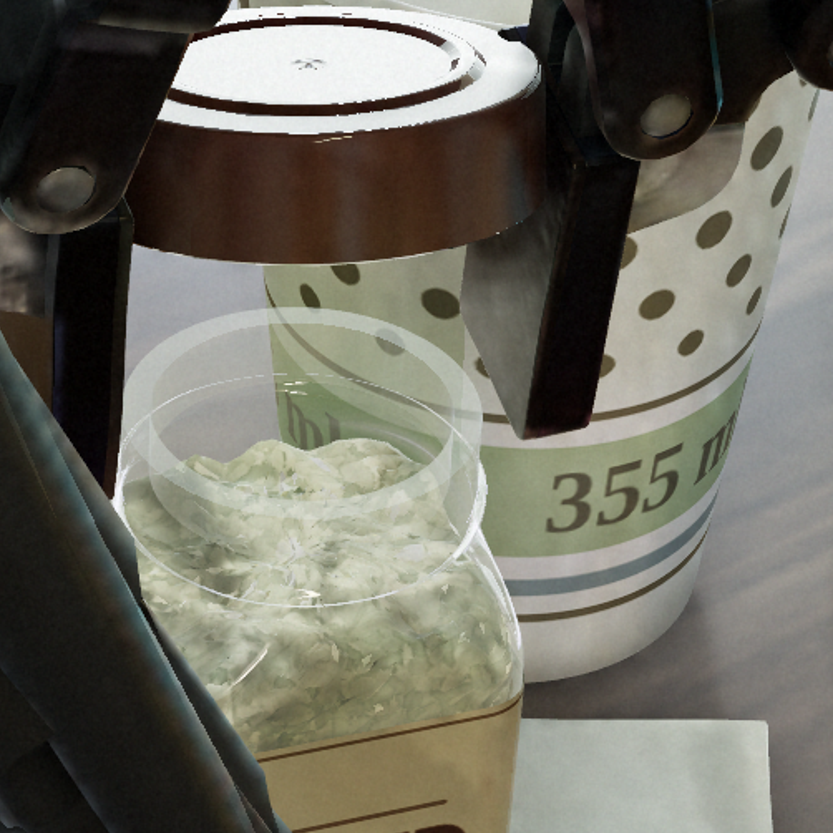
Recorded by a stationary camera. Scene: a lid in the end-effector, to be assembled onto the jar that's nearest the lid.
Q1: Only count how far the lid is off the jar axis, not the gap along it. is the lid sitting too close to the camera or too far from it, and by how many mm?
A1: too close to the camera, 20.3 mm

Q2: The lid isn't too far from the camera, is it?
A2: No, it isn't.

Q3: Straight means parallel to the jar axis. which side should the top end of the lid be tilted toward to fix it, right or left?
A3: right

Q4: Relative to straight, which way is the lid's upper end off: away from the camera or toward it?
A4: Its upper end is off away from the camera.

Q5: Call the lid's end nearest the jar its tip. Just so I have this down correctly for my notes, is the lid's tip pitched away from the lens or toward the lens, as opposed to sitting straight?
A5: Toward
